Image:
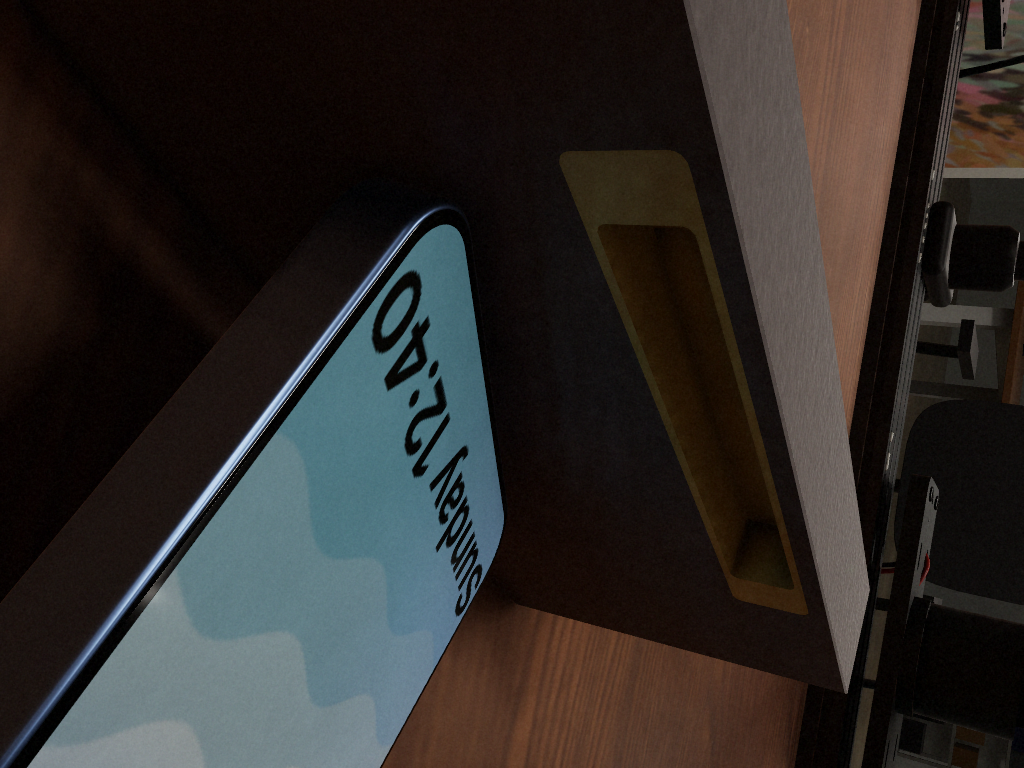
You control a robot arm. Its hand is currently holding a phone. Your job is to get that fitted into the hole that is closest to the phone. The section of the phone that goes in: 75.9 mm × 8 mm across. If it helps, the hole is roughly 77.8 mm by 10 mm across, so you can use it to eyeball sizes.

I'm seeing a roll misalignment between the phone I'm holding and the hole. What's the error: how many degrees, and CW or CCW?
17° CW
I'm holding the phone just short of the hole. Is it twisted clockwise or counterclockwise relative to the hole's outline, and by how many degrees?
Clockwise, 17 degrees.
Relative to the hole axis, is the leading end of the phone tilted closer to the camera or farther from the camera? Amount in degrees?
Farther, 1 deg
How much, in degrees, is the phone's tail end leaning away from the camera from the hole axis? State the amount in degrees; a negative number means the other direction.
-1
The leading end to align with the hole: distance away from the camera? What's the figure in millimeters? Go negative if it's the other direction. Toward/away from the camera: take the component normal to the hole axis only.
2.7
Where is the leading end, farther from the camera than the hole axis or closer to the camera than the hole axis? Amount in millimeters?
Closer, 2.7 mm
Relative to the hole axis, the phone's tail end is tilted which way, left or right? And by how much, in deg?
Left, 5 deg
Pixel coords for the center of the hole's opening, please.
x=717, y=449
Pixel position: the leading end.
x=467, y=383
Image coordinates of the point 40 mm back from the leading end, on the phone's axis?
x=278, y=680
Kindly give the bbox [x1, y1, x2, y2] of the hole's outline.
[594, 223, 795, 591]
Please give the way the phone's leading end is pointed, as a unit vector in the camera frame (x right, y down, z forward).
[0.46, -0.75, 0.48]
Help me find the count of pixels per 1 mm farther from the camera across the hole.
4.0
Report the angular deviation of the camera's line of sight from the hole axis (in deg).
61 deg
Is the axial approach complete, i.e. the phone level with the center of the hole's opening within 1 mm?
No
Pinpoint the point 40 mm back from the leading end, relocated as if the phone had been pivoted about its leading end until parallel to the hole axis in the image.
x=310, y=698
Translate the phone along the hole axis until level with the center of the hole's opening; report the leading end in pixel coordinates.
x=487, y=343
